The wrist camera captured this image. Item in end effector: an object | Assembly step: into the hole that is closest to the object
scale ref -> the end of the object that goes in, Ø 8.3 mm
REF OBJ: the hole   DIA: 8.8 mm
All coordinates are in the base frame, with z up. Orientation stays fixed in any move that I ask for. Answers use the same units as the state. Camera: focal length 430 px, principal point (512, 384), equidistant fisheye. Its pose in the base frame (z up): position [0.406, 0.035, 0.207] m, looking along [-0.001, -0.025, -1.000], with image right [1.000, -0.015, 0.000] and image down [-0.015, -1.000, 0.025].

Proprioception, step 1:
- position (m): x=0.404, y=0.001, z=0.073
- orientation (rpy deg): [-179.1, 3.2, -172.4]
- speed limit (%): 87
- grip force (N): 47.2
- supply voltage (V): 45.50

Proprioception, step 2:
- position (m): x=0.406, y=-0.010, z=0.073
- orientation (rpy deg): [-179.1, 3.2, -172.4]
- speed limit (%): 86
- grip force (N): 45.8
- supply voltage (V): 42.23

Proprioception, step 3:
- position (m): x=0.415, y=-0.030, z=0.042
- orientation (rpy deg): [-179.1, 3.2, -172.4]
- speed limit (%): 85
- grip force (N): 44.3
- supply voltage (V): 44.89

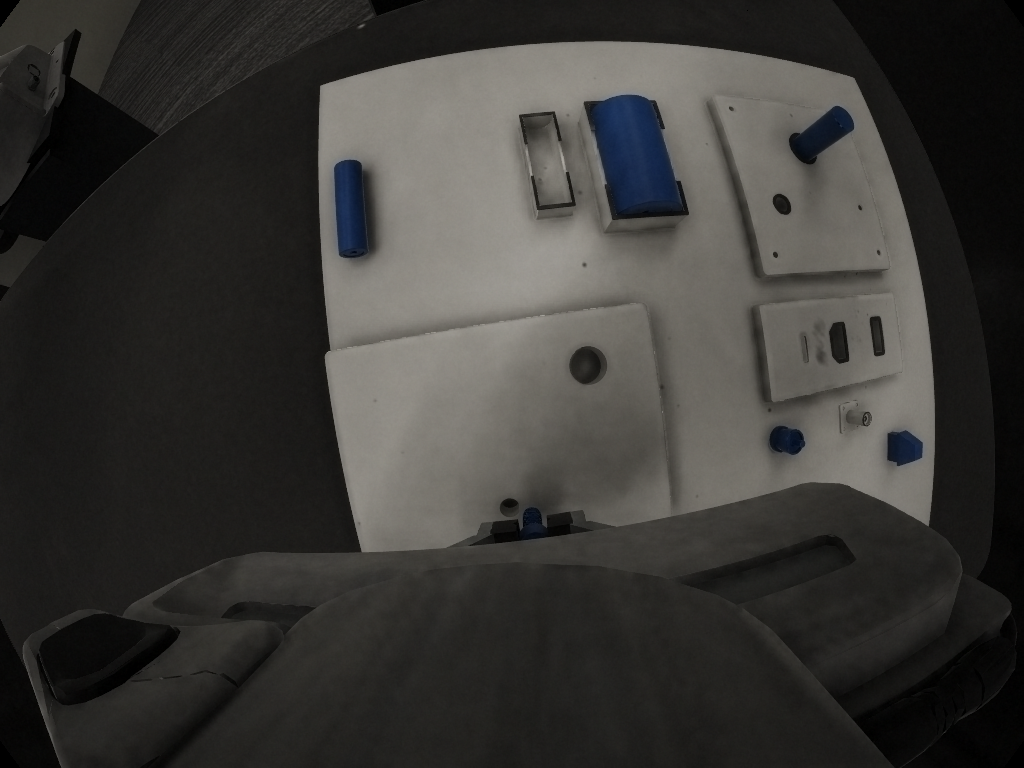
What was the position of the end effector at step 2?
x=0.406, y=-0.010, z=0.073
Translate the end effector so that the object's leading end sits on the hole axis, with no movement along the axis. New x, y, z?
x=0.405, y=-0.028, z=0.042
